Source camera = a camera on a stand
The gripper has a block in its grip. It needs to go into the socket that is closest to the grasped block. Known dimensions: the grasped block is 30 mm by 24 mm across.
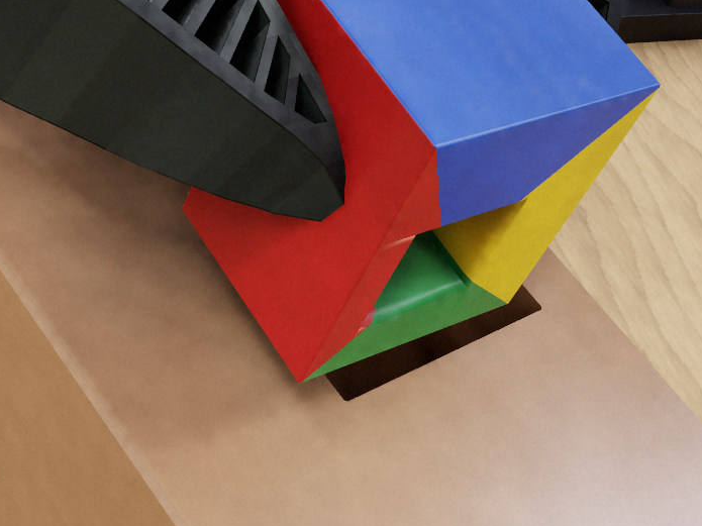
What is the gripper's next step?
Twist the block 3° anticlockwise, as seen from its rear end. Move the block 4.1 mm to the right and 9.4 mm further from the camera. Then guide it straight in.
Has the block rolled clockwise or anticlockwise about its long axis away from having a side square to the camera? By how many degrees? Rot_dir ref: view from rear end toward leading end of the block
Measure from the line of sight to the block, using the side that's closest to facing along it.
33° clockwise
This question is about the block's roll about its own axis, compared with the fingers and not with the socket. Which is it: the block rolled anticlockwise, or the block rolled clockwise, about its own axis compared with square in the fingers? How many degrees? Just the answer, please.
0°
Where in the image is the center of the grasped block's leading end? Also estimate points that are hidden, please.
[349, 258]
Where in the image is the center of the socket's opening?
[383, 270]
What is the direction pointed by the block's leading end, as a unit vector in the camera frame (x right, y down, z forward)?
[-0.39, 0.64, 0.67]
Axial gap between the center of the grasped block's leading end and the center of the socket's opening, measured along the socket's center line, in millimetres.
8.7 mm
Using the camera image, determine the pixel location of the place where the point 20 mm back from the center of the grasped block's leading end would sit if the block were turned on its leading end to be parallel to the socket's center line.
[413, 133]
